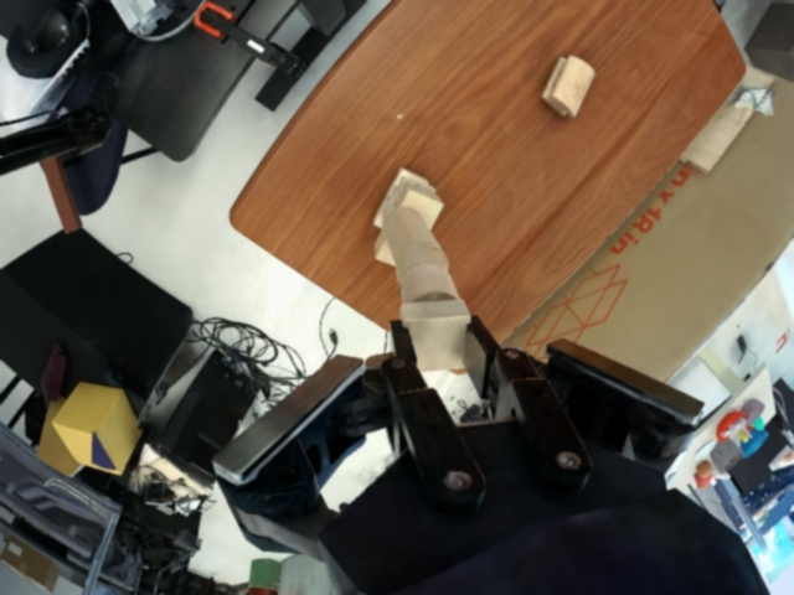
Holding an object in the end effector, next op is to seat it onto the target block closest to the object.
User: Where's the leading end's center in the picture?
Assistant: (431, 327)

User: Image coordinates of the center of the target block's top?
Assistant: (434, 318)

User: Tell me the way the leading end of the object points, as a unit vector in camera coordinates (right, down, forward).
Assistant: [-0.09, -0.51, 0.86]

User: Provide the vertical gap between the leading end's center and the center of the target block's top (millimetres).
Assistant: 3.4

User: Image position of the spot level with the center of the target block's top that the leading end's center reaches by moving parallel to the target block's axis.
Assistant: (430, 323)

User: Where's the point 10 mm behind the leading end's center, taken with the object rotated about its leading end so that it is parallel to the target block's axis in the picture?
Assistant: (434, 339)

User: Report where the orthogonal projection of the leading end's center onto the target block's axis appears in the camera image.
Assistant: (435, 322)

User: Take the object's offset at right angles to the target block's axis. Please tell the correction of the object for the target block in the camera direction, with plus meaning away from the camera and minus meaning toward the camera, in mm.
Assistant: -2.3 mm

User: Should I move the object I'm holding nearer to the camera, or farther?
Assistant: I should move it nearer.

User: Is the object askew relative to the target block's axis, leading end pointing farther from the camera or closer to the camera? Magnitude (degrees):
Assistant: 1° closer

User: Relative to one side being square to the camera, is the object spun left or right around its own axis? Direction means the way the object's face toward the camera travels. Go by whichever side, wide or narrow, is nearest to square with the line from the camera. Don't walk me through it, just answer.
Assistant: right

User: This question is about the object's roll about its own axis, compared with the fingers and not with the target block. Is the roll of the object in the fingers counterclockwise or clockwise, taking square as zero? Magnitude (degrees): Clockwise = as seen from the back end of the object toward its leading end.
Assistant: 1° counterclockwise
